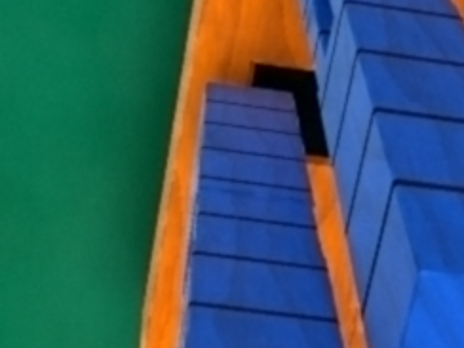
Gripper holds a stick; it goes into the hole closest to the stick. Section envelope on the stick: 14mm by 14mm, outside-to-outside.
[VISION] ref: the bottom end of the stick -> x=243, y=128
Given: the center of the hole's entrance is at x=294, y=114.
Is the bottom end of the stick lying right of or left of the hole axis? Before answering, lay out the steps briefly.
Leading end at x=243, y=128, hole at x=294, y=114
Gap along the axis ≈ 4.4 mm
Pushed straight in, it lands at x=242, y=116
Its miss has a component of 51.6 px left
Scale that way ≈ 6.08 px/mm
Offset = 51.6 / 6.08 = 8.5 mm
Answer: Left
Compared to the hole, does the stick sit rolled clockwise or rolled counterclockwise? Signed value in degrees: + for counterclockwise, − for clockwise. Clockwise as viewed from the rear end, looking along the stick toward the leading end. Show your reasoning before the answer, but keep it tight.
Across its leading end, its midline runs from x=200, y=122 to x=286, y=134
Matched to the hole, that would run from x=200, y=122 to x=286, y=135
So it's rolled about 1° counterclockwise
Answer: 1
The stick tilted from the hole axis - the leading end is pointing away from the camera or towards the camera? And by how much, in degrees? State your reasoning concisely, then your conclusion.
If it were straight, the stick would be seen about 26° from end-on
It's seen about 14° from end-on
Its rear end leans 26 - 14 = 12° towards the camera, so its leading end points away from the camera
Answer: Away, 12°
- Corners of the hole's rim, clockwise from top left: x=253, y=62, x=352, y=75, x=333, y=163, x=237, y=151
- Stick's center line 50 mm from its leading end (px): x=247, y=223
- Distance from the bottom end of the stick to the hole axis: 8.5 mm
